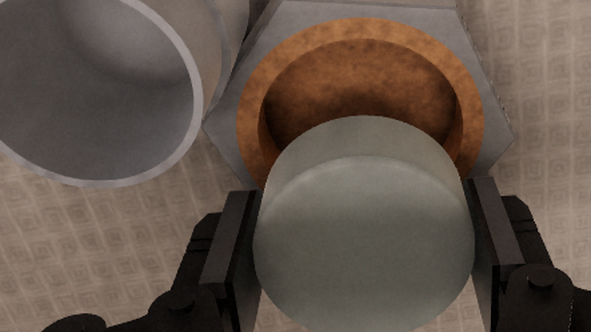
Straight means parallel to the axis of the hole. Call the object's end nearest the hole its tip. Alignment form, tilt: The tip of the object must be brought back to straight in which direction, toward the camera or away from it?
The tip must be brought back 4° toward the camera.
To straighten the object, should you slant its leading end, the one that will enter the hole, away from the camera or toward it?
toward
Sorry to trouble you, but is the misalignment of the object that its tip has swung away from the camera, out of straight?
Yes
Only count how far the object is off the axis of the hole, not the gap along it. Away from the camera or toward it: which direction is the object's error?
Away from the camera.
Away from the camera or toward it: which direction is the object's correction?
Toward the camera.
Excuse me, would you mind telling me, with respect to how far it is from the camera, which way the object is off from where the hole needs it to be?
Too far from the camera
